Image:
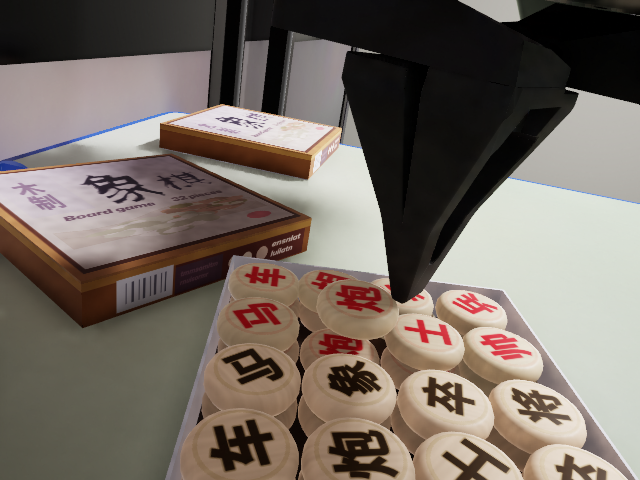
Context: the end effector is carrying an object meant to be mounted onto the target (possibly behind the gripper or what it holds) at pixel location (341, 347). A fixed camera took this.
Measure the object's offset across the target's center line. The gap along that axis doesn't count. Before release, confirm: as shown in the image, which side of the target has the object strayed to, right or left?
Right
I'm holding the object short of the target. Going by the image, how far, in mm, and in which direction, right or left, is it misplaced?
3 mm, right
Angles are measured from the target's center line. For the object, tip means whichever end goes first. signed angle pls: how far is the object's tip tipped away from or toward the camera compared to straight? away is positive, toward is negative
+4°
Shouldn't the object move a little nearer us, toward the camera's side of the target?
Yes
